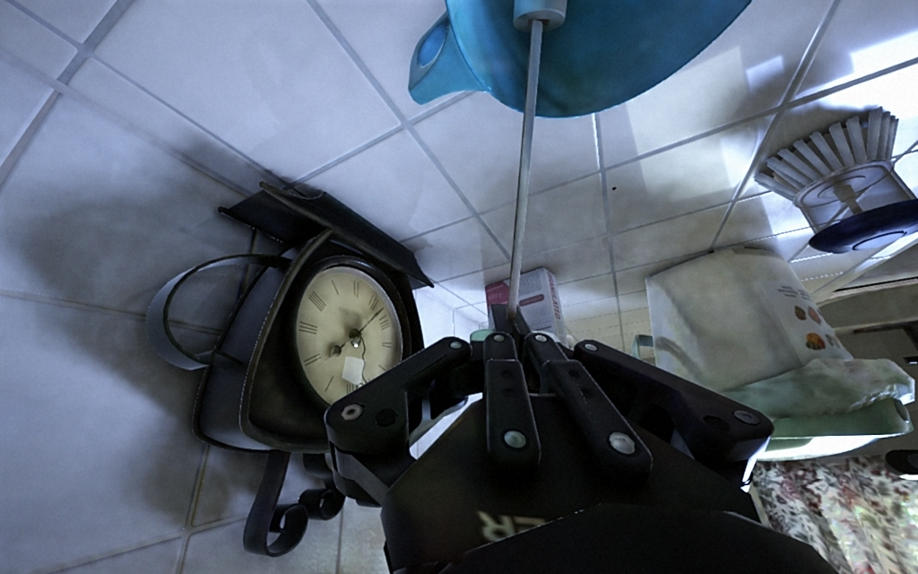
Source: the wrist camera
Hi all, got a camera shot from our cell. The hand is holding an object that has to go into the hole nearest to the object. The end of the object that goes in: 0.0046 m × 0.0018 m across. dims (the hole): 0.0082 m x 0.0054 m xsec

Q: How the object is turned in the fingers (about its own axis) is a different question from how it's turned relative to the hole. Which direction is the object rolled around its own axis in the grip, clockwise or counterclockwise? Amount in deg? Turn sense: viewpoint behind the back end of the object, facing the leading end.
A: Hard to tell from this view: somewhere between 46 degrees clockwise and 10 degrees clockwise. A closer look or another angle would help.

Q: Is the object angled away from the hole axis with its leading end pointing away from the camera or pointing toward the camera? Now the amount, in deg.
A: Away, 1 degree

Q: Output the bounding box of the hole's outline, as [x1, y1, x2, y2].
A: [526, 18, 551, 25]

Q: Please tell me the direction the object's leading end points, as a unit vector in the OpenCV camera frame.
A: [0.03, -0.94, -0.33]

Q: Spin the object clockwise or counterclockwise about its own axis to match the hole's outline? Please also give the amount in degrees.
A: Unclear from this view: somewhere between 6 degrees counterclockwise and 42 degrees counterclockwise. A closer look or another angle would help.

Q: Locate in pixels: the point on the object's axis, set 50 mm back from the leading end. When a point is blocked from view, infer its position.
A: (523, 167)

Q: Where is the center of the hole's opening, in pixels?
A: (538, 22)

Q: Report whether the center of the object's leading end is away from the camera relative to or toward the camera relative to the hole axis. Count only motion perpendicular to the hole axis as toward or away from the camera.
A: Toward

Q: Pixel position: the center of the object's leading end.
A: (536, 21)

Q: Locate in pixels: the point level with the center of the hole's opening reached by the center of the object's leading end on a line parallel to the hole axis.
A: (537, 17)

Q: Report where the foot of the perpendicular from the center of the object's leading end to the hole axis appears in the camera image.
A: (538, 26)

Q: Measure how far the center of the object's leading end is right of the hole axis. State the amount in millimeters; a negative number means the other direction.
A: -0.6

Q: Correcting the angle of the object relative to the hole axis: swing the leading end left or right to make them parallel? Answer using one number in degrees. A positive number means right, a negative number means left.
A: 0

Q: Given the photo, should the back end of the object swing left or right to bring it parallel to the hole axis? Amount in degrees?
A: 0 degrees

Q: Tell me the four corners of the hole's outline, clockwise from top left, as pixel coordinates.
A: (529, 18), (551, 19), (547, 25), (526, 25)

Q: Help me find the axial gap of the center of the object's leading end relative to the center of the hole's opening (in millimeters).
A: 1.2 mm

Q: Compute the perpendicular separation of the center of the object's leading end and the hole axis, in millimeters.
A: 4.1 mm
